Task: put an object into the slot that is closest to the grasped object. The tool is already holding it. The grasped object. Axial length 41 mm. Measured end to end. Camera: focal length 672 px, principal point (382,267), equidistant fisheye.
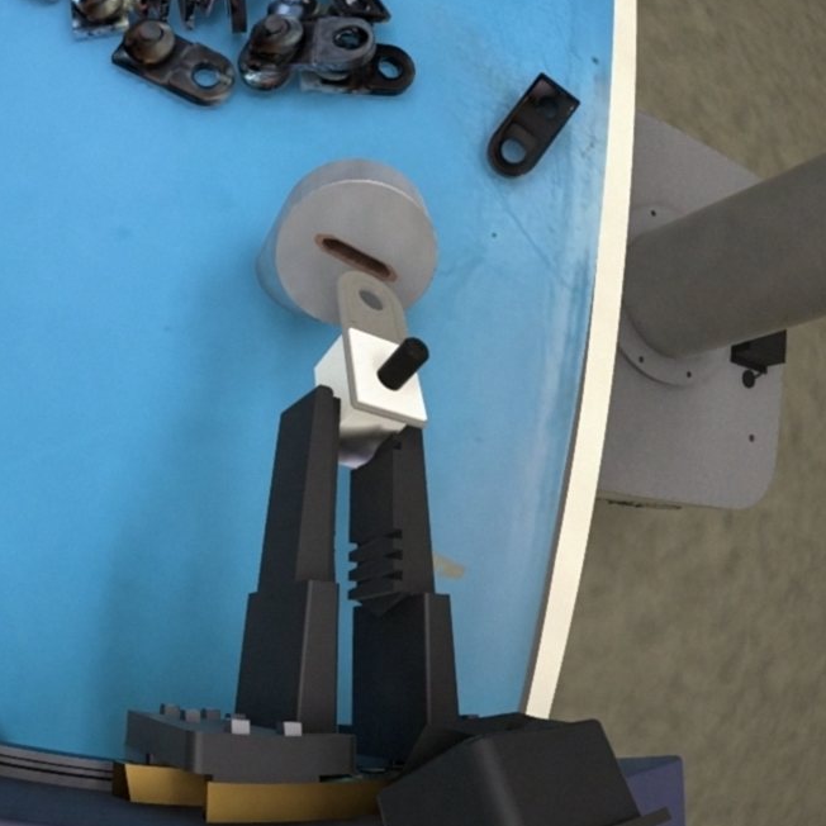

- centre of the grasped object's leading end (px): (366,275)
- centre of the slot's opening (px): (356,258)
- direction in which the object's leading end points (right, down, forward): [-0.13, -0.64, 0.76]
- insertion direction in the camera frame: [-0.07, -0.45, 0.89]
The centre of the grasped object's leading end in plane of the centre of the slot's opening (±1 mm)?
no
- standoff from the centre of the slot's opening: 9.7 mm
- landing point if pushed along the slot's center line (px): (364,257)
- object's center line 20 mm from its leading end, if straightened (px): (371,320)
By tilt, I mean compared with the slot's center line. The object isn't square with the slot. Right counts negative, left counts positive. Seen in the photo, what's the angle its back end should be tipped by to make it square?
2°
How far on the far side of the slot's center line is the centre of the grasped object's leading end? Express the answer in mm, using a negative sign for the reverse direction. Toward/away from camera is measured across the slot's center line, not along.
-0.1
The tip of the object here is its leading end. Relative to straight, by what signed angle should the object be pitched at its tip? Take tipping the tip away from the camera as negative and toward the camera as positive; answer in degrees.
-14°
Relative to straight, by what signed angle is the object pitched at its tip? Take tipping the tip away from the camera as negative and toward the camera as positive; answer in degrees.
+14°
